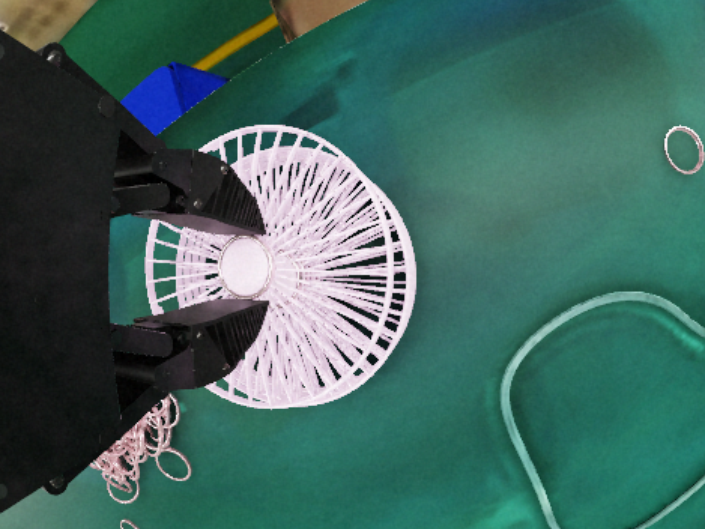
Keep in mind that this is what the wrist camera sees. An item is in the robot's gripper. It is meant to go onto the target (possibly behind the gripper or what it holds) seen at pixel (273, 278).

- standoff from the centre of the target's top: 9.2 mm
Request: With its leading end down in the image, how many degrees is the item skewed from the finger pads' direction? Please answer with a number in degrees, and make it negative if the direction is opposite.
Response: 0
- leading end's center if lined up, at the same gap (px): [264, 279]
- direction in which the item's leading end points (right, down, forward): [0.10, 0.04, 0.99]
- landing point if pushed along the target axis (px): [263, 266]
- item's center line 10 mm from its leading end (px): [245, 267]
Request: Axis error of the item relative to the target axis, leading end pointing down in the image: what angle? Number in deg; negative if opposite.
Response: +1
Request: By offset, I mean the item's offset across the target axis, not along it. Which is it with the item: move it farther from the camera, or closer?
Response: Move it closer to the camera, 4.8 mm.
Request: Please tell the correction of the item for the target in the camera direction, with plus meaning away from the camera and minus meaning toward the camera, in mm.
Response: -4.8 mm
